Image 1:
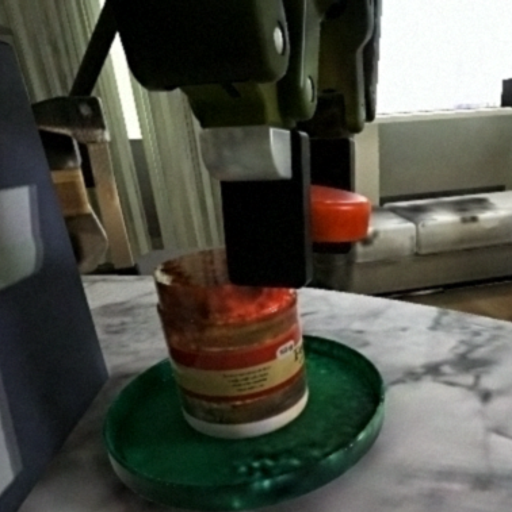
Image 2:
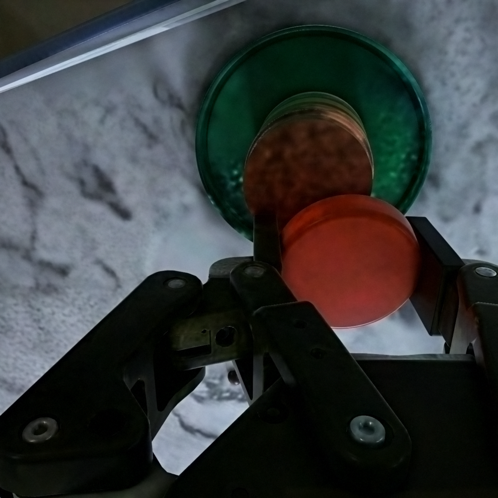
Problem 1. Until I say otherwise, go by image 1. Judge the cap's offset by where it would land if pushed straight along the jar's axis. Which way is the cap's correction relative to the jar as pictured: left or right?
Left

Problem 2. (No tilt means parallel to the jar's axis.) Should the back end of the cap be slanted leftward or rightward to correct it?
It should be slanted leftward.

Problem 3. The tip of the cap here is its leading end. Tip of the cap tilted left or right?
Left

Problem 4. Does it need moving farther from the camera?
No.
